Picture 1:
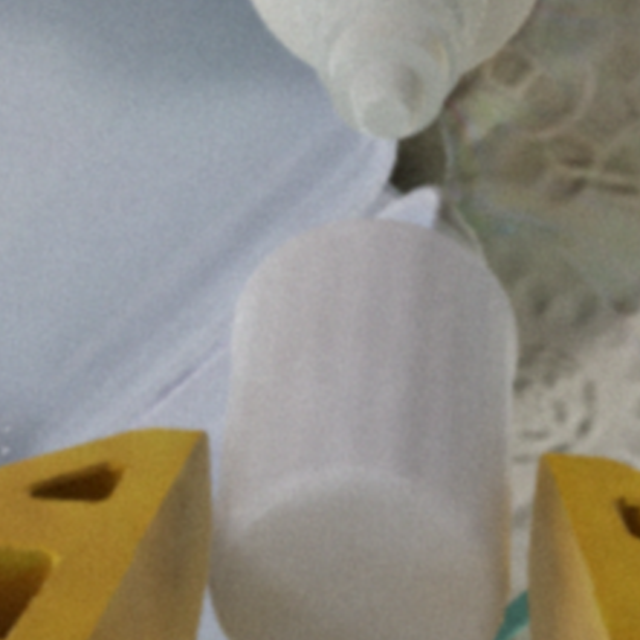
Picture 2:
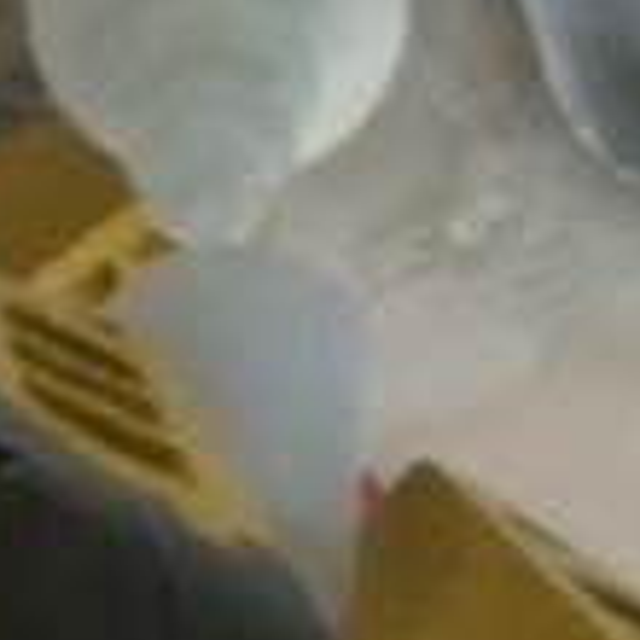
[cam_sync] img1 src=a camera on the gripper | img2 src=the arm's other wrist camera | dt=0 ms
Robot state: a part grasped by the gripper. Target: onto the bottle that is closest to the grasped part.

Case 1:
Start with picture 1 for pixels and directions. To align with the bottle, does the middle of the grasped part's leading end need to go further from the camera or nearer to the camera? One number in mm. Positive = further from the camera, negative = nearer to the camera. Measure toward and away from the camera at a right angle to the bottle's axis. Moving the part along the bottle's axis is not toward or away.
-5.9
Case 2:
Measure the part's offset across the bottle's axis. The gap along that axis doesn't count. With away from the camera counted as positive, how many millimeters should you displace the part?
-5.9 mm
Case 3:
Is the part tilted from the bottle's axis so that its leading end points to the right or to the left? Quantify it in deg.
0°
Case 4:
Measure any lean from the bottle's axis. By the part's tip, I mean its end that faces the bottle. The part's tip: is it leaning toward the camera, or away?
away
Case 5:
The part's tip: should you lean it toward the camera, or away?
toward
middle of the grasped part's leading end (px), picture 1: [374, 340]
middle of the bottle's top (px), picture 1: [386, 117]
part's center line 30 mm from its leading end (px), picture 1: [356, 598]
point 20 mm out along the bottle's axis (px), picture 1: [379, 220]
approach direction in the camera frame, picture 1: [0.05, -0.46, 0.89]
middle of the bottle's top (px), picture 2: [205, 228]
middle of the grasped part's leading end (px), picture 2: [234, 355]
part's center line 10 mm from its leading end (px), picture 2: [228, 429]
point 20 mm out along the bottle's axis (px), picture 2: [202, 340]
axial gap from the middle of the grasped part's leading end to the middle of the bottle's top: 30.1 mm
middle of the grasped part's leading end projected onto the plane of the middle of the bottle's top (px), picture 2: [236, 183]
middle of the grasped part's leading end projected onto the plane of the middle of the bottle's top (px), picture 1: [385, 165]
